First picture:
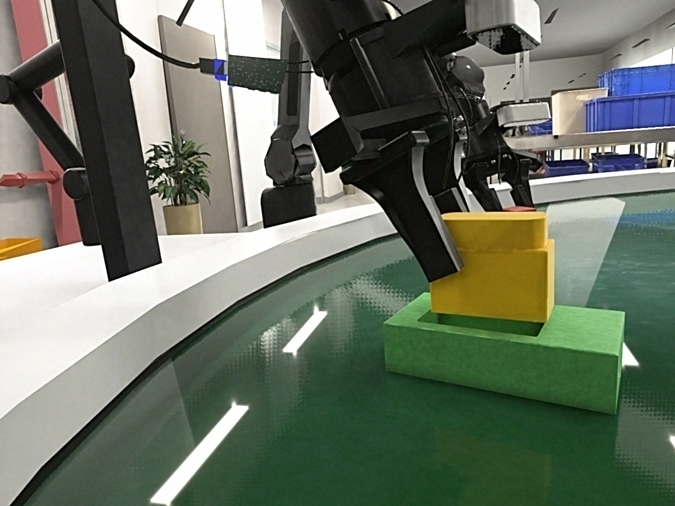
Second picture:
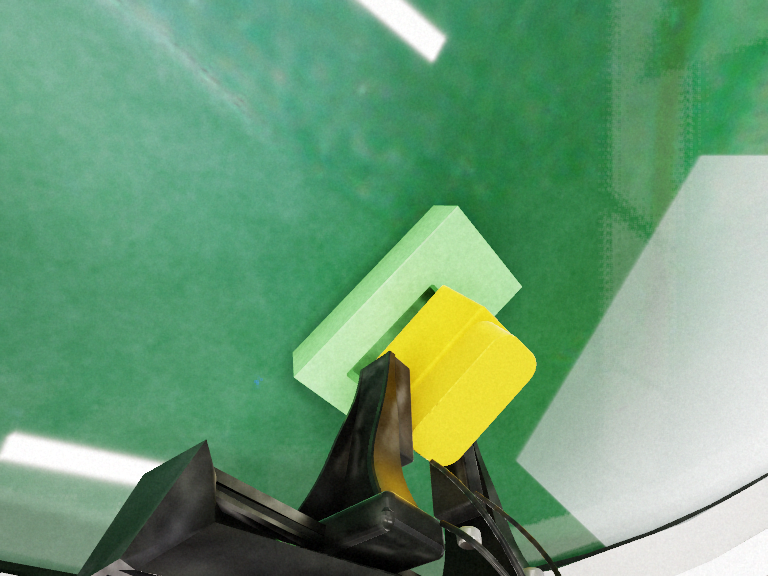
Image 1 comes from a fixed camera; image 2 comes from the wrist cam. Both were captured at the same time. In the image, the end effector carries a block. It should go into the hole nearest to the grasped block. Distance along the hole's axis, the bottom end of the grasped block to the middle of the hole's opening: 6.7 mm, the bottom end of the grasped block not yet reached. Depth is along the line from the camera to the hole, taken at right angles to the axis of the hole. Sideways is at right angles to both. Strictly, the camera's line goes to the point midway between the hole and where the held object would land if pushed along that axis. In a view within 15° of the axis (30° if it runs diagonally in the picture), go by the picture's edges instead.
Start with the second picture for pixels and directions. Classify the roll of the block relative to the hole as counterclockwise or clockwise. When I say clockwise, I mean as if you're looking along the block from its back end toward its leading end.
counterclockwise
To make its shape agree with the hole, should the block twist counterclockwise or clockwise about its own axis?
clockwise
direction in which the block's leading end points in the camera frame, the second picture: [-0.27, -0.25, 0.93]
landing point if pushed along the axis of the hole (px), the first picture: (491, 319)
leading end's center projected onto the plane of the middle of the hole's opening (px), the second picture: (417, 340)
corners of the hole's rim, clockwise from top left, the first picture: (415, 321), (437, 303), (549, 315), (537, 337)
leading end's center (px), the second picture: (422, 345)
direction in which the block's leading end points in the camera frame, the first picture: [0.08, 0.97, 0.21]
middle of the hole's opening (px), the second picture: (410, 348)
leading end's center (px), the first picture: (491, 308)
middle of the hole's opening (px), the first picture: (481, 318)
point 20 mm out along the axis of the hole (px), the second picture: (424, 364)
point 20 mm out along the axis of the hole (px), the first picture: (481, 285)
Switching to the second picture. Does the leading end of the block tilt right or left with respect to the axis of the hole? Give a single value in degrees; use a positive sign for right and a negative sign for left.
1
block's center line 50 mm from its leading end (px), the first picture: (490, 223)
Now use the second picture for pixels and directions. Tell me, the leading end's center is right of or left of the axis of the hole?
right
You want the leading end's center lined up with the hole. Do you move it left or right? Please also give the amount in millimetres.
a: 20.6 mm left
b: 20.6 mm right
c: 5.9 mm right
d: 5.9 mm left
d
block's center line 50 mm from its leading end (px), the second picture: (469, 396)
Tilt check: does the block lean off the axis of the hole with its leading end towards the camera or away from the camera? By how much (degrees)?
0 deg
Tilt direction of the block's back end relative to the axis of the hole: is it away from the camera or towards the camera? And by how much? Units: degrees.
0 deg
